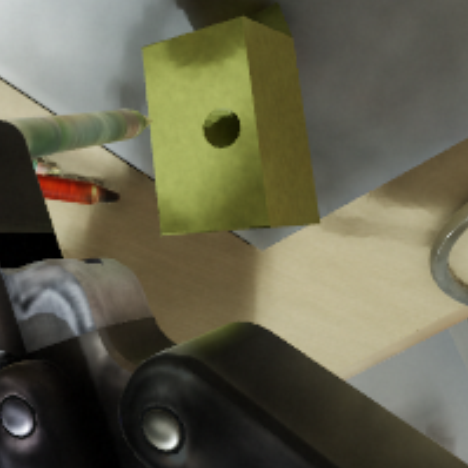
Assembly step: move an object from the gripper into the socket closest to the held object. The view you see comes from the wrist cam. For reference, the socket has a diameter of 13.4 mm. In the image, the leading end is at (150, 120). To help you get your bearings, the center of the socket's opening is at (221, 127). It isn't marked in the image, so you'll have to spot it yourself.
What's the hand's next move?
Tilt the object's back end 6° up in the image and 15° away from the camera, pivoting on its leading end. Shift the object 5.0 mm toward the camera. Then guide it straight in.

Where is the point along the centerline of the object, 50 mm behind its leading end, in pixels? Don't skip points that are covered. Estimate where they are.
(77, 131)

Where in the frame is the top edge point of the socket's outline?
(224, 107)

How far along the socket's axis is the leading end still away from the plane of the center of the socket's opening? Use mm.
34.2 mm

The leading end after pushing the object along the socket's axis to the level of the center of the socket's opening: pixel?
(207, 129)

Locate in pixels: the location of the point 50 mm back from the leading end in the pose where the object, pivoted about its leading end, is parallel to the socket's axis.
(34, 103)

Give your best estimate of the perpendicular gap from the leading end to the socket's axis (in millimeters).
5.2 mm
